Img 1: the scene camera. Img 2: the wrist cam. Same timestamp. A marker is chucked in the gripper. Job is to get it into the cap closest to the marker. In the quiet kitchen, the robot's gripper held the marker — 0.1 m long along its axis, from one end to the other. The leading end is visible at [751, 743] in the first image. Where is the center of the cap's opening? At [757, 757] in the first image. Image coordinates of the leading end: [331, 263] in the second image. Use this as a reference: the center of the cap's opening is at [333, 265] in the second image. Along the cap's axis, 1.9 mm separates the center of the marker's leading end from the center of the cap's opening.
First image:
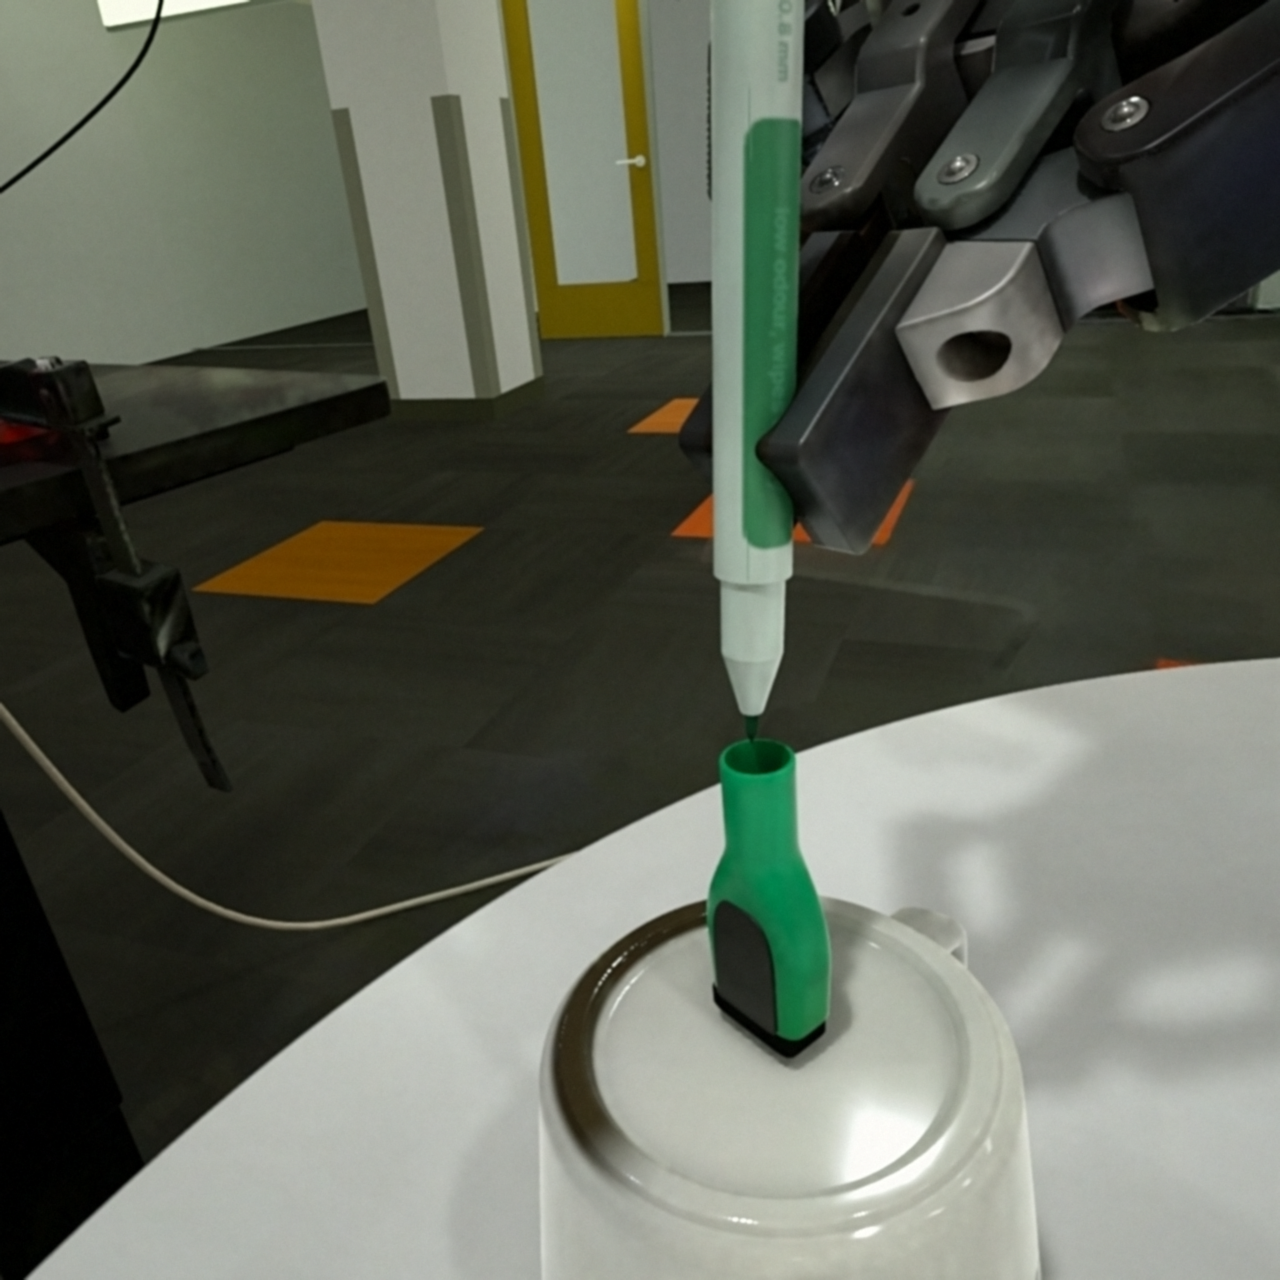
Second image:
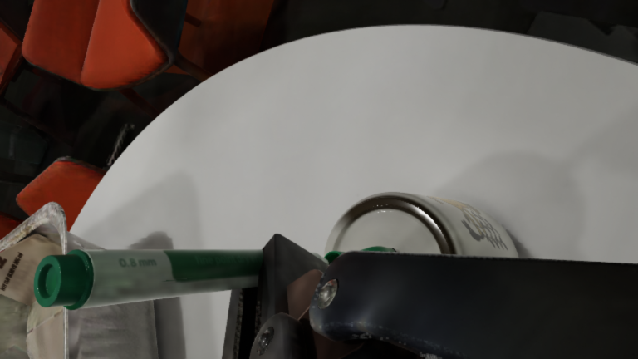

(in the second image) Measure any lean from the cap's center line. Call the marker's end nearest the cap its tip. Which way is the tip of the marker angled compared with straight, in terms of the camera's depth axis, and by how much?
Away from the camera, 4°
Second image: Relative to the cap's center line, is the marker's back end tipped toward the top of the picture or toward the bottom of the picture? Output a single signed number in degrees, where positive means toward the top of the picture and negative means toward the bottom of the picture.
-3
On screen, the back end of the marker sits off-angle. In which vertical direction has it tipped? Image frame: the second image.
Down
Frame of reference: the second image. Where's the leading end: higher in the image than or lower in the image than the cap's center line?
higher
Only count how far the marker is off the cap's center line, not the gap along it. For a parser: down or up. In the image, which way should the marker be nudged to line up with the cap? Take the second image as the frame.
down
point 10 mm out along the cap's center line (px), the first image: [754, 694]
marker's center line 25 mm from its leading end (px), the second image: [295, 265]
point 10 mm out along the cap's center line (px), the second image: [318, 264]
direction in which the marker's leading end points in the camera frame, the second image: [0.50, 0.14, 0.85]
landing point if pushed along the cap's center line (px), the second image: [334, 263]
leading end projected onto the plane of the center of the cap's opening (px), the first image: [751, 755]
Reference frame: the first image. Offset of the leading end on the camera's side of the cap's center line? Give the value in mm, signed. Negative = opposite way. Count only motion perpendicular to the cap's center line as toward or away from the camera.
-0.5
